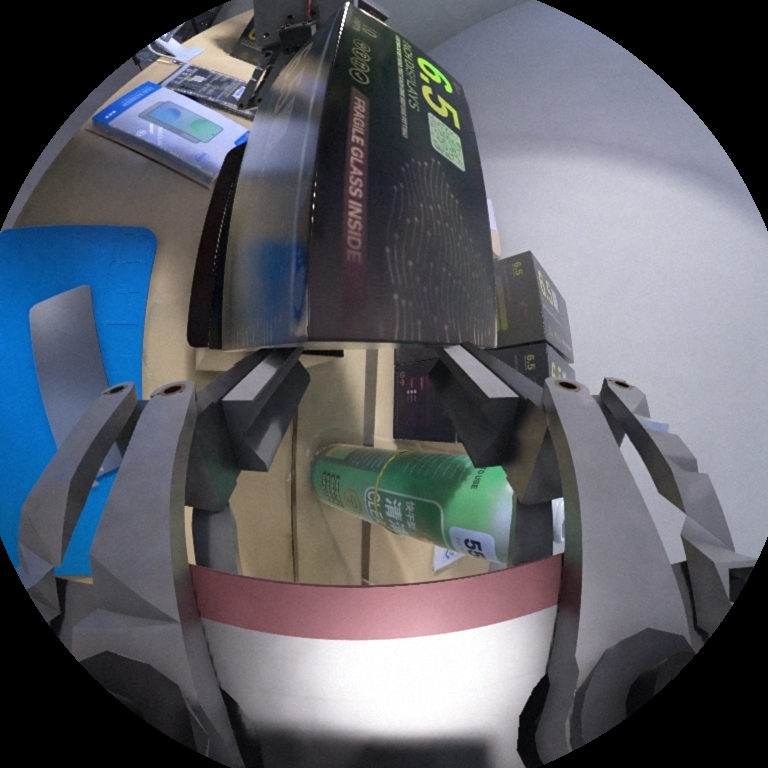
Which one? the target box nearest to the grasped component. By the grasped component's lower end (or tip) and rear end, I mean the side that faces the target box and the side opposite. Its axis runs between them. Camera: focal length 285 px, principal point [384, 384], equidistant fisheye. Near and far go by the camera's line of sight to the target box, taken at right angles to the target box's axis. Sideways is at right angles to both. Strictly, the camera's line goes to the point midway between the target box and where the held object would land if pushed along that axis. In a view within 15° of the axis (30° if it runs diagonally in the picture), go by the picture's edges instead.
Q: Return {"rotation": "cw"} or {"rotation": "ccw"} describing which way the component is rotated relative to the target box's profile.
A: {"rotation": "ccw"}

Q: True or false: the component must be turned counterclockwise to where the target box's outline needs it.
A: False

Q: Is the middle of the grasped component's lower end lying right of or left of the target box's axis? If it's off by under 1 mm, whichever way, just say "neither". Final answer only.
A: neither

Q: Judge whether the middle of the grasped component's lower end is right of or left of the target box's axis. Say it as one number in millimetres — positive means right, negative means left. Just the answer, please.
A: 0

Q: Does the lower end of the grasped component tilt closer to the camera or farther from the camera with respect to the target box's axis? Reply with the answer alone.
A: farther

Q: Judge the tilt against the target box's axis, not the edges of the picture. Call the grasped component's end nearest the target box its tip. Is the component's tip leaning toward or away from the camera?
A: It's leaning away from the camera.

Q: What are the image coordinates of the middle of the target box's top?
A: [287, 234]

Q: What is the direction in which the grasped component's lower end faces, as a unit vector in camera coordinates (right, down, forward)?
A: [-0.68, -0.07, 0.73]

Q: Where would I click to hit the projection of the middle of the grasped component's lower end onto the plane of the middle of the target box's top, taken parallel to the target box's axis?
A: [287, 233]
